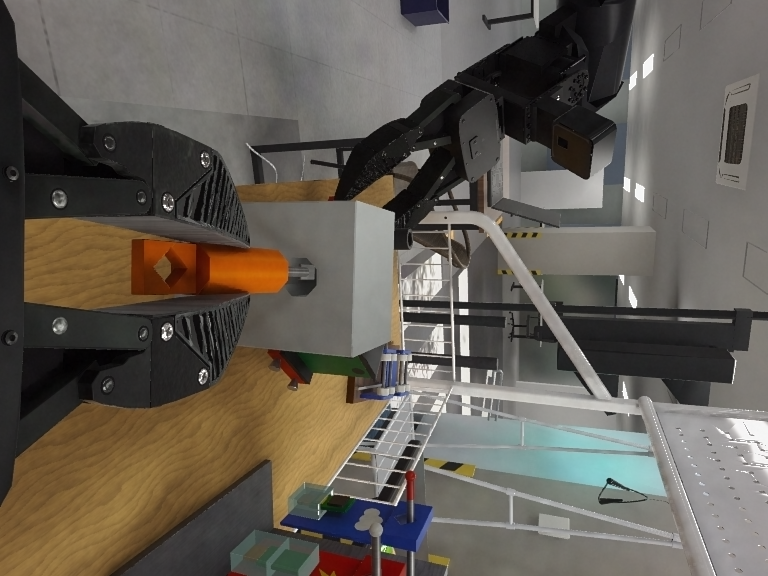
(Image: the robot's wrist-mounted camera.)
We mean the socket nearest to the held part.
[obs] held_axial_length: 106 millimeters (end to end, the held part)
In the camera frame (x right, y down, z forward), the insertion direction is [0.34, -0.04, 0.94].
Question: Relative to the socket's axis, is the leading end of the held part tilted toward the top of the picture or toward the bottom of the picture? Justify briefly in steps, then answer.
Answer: Leading end at [313, 272]
50 mm back along its center line: [250, 270]
If it were straight, that would be at [257, 273]
The difference has a component of 3.5 px toward the top of the picture
At about 2.35 px/mm, that's 3.5 / 2.35 = 1.5 mm
Its tail end leans asin(1.5 / 50) = 2° that way, so its leading end points toward the bottom of the picture
Answer: down

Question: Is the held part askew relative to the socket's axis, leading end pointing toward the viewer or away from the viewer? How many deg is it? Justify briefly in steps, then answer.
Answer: Leading end at [313, 272]
50 mm back along its center line: [250, 270]
If it were straight, that would be at [257, 273]
The difference has a component of 7.0 px away from the viewer
At about 2.0 px/mm, that's 7.0 / 2.0 = 3.5 mm
Its tail end leans asin(3.5 / 50) = 4° that way, so its leading end points toward the viewer
Answer: 4 deg toward

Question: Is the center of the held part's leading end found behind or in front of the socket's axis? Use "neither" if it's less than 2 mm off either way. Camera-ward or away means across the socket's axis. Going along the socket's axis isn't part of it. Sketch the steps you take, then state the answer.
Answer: Leading end at [313, 272], socket at [299, 277]
Gap along the axis ≈ 5.2 mm
Pushed straight in, it lands at [318, 272]
Its miss has a component of 19.5 px toward the viewer
Scale that way ≈ 1.66 px/mm
Offset = 19.5 / 1.66 = 11.7 mm
Answer: in front

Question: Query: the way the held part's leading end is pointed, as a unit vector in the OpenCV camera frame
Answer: [0.41, -0.01, 0.91]

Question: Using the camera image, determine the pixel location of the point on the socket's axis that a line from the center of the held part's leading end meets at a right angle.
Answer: [294, 277]
